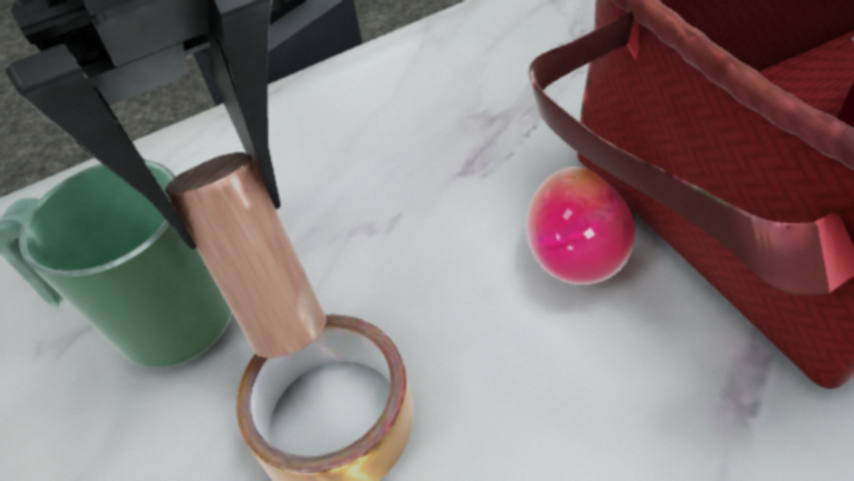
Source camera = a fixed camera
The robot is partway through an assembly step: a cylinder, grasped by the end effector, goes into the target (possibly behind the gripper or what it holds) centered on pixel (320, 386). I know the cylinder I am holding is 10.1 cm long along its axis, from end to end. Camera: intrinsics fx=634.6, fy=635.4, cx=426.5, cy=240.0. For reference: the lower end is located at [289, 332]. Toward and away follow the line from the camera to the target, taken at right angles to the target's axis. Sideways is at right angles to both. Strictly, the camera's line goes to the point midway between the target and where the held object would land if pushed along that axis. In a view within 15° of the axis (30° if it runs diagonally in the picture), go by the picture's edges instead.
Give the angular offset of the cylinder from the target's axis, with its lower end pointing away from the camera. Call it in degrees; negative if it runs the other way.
-22
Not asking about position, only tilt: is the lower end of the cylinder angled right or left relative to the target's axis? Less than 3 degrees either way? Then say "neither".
neither
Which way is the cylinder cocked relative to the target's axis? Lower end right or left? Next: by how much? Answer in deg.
Right, 1 degree
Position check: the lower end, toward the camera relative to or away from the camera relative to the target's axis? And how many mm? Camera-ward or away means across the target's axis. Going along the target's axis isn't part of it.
Away, 30.6 mm
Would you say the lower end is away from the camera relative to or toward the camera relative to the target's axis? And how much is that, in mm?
Away, 30.6 mm
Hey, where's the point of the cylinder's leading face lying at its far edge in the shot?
[282, 315]
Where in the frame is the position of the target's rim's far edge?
[295, 335]
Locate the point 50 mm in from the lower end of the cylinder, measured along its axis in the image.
[252, 258]
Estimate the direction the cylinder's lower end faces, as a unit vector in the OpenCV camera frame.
[0.28, 0.84, 0.46]
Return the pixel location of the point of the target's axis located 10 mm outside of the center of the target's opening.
[316, 377]
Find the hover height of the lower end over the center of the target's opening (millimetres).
15.6 mm
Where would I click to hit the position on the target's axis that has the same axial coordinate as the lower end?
[313, 372]
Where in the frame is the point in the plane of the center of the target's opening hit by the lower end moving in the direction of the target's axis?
[297, 347]
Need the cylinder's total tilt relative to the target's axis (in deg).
22 degrees
